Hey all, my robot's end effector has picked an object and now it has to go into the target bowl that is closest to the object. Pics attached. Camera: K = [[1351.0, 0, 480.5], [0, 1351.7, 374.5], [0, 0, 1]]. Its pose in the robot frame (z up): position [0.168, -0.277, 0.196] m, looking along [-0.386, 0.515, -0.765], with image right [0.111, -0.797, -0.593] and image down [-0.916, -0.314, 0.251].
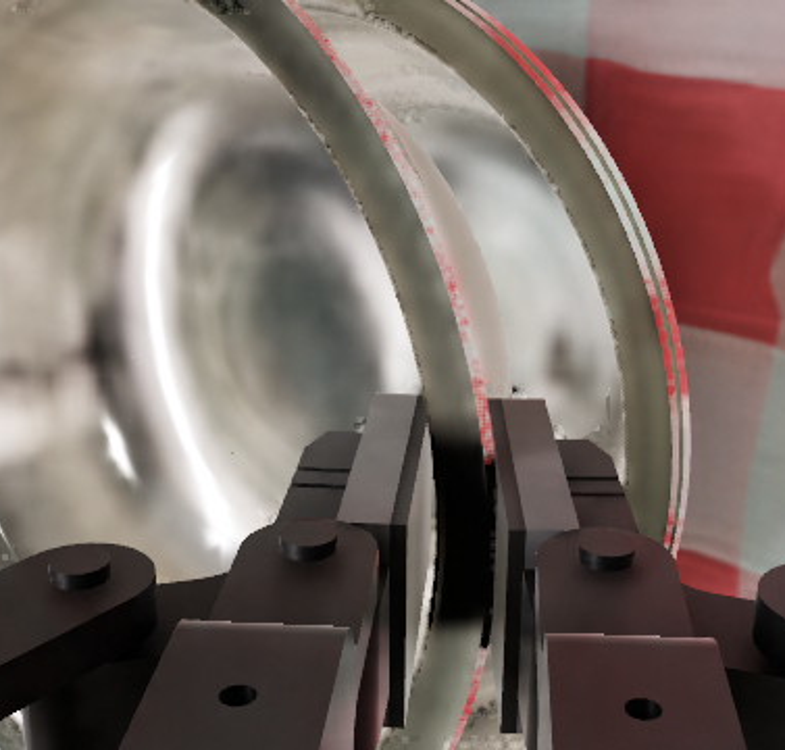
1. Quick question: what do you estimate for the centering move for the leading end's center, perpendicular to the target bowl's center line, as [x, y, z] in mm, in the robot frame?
[-8.4, 1.6, 0.0]
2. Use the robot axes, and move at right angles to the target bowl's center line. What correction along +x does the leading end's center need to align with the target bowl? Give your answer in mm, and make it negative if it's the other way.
-8.4
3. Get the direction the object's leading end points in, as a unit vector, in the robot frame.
[-0.01, 0.00, -1.00]
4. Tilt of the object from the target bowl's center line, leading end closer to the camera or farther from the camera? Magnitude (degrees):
0 degrees
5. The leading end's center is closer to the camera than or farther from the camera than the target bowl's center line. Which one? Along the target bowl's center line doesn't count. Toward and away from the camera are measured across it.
closer
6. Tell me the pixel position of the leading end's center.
[308, 338]
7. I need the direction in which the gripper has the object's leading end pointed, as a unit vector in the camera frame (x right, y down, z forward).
[0.59, -0.24, 0.77]
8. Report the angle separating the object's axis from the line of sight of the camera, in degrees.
46 degrees
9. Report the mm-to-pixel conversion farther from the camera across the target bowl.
4.3
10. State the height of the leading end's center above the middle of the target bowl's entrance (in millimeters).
2.2 mm
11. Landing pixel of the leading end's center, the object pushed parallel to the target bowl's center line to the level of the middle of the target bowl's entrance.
[317, 334]
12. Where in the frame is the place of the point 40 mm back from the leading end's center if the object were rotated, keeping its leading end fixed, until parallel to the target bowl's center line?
[100, 407]
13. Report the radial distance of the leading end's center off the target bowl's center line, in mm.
8.6 mm
